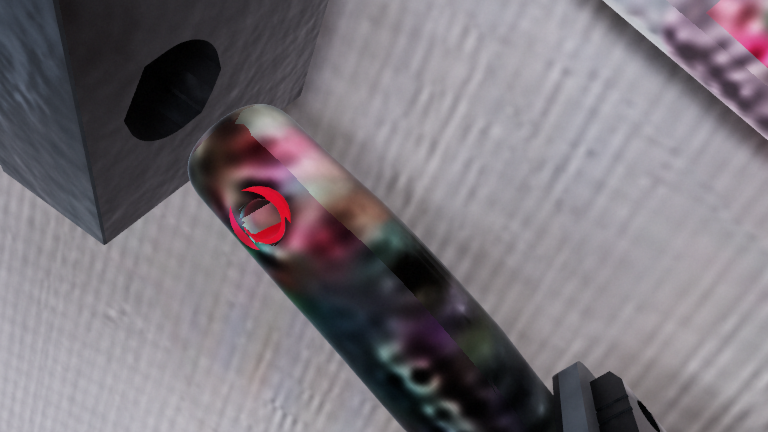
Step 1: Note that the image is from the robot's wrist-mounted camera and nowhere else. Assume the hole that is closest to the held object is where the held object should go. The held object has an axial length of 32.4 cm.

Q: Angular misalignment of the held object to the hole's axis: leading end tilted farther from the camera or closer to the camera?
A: closer
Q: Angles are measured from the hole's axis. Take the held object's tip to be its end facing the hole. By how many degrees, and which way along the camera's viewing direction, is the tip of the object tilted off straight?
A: 7.0° toward the camera
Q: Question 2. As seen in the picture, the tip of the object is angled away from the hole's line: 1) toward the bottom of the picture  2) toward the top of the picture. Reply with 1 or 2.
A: 2
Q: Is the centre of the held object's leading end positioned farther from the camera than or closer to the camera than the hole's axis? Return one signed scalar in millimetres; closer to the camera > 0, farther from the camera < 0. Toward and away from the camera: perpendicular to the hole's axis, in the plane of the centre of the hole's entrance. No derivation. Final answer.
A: 11.1
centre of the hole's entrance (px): [177, 92]
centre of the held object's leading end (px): [217, 131]
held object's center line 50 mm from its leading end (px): [381, 288]
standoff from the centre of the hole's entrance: 18.6 mm
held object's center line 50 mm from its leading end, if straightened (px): [404, 266]
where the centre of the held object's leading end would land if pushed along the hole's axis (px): [149, 83]
